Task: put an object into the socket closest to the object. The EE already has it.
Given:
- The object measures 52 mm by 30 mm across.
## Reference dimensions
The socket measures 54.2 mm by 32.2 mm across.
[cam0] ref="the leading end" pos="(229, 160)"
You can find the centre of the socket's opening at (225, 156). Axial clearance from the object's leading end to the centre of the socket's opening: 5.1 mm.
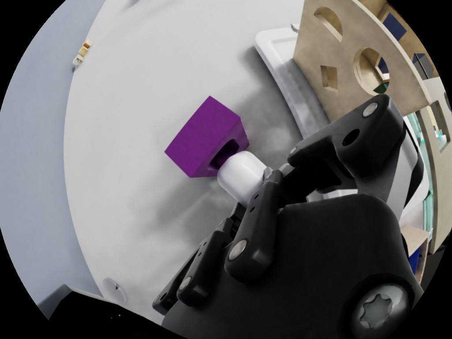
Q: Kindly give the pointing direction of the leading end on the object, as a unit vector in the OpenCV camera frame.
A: [-0.74, -0.67, 0.08]
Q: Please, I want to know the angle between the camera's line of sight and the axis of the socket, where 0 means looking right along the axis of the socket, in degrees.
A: 77°
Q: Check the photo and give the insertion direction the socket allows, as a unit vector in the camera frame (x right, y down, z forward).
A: [-0.74, -0.65, 0.17]
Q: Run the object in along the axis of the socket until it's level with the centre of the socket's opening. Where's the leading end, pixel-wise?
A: (224, 156)
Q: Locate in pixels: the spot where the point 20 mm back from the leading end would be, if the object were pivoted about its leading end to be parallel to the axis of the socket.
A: (246, 175)
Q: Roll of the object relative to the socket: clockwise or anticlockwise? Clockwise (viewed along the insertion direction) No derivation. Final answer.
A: anticlockwise
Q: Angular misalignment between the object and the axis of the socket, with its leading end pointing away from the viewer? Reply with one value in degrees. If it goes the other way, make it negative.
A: -5
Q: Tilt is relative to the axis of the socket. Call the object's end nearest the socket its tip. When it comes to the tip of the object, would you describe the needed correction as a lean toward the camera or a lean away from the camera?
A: Away
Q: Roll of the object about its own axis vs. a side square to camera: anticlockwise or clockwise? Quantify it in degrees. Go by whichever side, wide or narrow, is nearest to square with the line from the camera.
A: anticlockwise, 17°
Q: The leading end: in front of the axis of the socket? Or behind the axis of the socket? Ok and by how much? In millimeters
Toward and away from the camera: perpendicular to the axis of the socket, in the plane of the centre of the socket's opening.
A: Unclear from this view: somewhere between 7.0 mm in front and 10.0 mm behind. A closer look or another angle would help.
